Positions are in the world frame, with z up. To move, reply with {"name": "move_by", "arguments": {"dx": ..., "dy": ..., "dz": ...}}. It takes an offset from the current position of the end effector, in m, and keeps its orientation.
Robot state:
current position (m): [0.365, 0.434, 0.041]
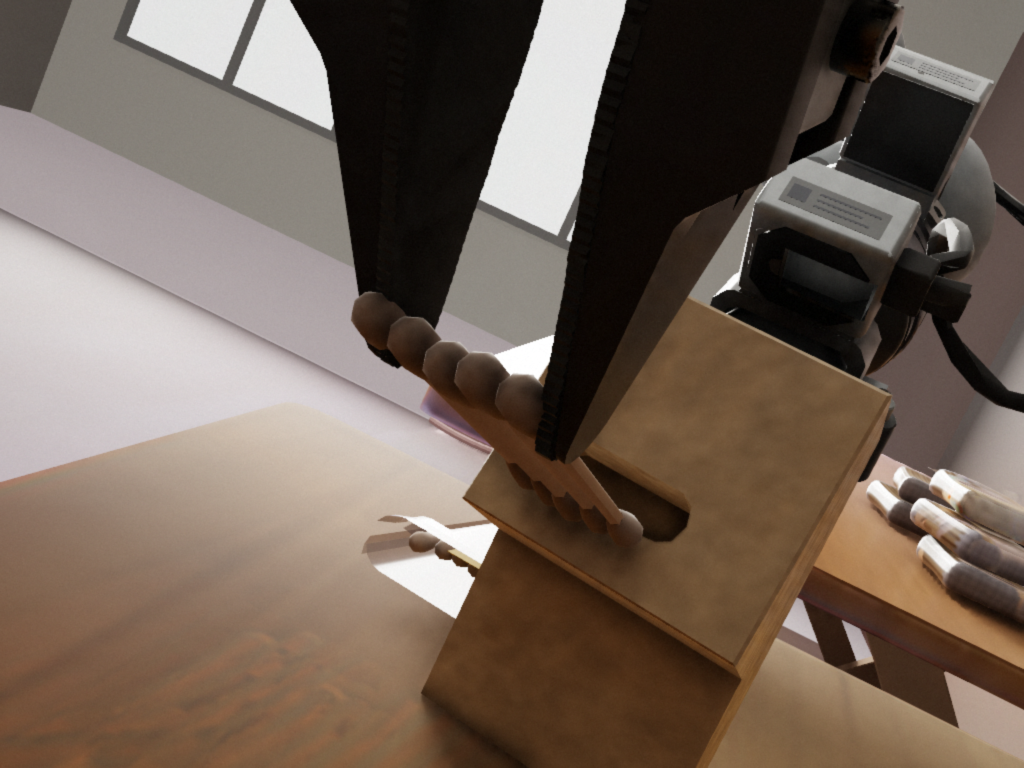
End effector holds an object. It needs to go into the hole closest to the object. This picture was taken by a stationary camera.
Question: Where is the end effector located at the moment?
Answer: [0.365, 0.434, 0.041]
